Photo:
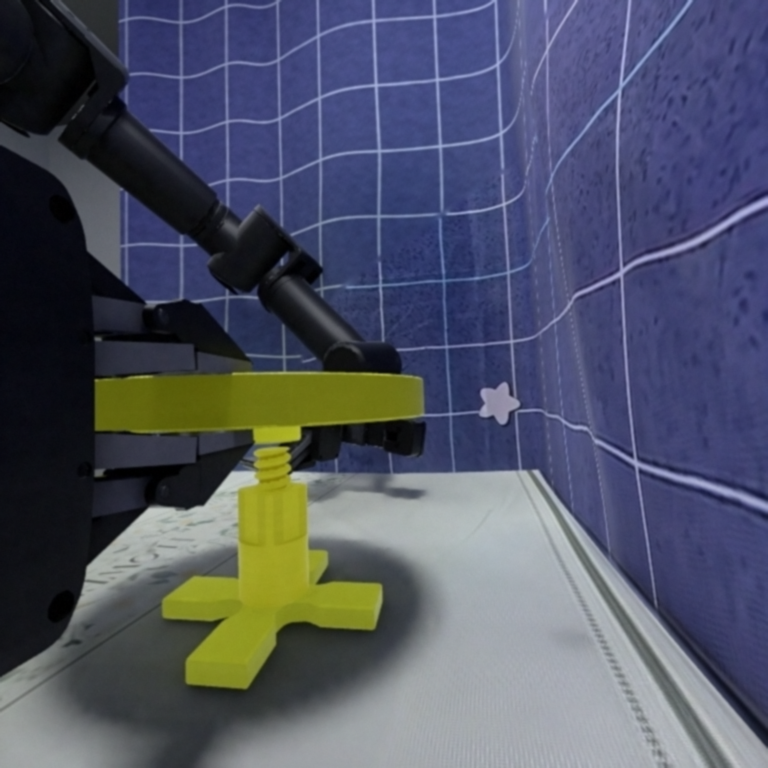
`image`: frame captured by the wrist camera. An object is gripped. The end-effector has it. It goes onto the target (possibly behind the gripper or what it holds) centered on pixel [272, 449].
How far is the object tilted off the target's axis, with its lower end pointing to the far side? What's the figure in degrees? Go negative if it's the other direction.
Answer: -1.0

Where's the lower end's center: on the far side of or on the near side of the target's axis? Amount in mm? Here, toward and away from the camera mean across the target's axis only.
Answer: Unclear from this view: somewhere between 13.0 mm to the near side and 9.0 mm to the far side. A closer look or another angle would help.

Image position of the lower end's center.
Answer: (266, 440)

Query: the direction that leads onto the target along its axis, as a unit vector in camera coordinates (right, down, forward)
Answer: [0.03, 1.00, -0.03]

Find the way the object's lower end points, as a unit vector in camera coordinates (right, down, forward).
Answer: [0.03, 1.00, -0.05]

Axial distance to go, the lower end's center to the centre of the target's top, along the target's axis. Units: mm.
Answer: 5.5 mm

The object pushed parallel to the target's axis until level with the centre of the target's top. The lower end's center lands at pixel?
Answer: (266, 449)
